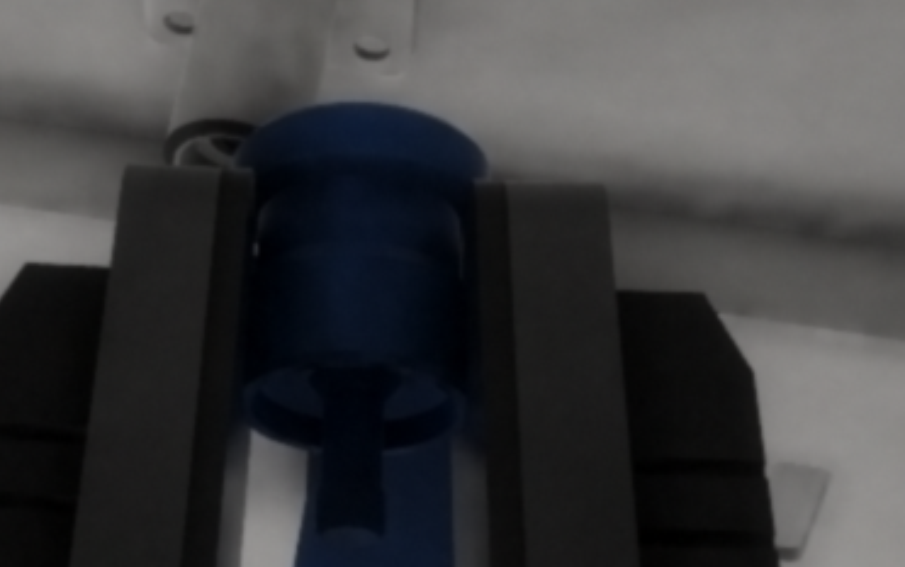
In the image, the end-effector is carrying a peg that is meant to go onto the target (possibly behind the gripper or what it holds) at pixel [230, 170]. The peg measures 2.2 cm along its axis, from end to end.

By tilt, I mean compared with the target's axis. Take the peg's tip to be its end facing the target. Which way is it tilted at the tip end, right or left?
left
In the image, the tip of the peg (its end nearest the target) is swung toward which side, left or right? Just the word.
left
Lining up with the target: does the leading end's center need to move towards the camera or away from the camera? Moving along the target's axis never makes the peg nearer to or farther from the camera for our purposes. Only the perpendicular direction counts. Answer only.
Away
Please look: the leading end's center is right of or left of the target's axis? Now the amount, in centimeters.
Right, 0.7 cm
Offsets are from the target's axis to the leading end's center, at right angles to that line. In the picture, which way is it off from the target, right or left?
right
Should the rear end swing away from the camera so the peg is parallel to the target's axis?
No
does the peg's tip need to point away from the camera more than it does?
yes
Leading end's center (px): (360, 163)
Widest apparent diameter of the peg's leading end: 257 px
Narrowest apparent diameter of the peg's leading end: 125 px
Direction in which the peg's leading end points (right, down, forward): [0.08, -0.86, 0.51]
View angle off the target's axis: 55 degrees
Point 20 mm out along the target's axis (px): (163, 465)
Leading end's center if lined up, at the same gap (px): (224, 199)
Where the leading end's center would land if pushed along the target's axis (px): (365, 133)
